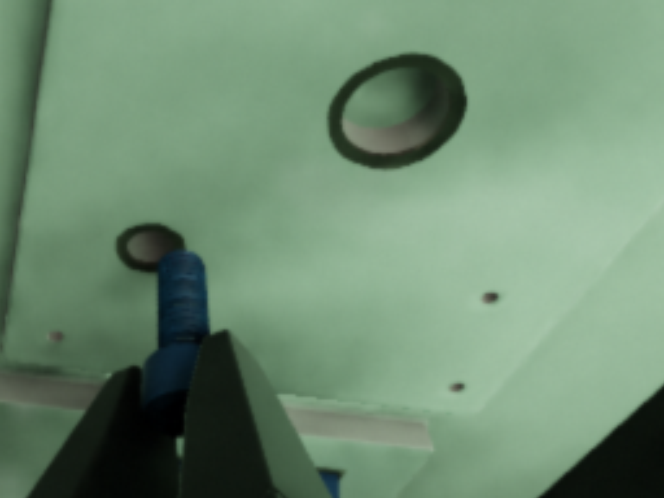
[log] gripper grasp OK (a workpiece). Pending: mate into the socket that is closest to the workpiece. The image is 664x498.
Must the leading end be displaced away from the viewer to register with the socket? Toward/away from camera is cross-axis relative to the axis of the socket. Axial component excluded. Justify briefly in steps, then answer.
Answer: Leading end at x=181, y=266, socket at x=150, y=248
Gap along the axis ≈ 13.5 mm
Pushed straight in, it lands at x=178, y=211
Its miss has a component of 36.5 px toward the viewer
Scale that way ≈ 4.04 px/mm
Offset = 36.5 / 4.04 = 9.0 mm
=> yes
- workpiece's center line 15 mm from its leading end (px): x=183, y=340
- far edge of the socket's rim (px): x=151, y=265
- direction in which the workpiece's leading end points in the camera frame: [-0.02, -0.69, 0.72]
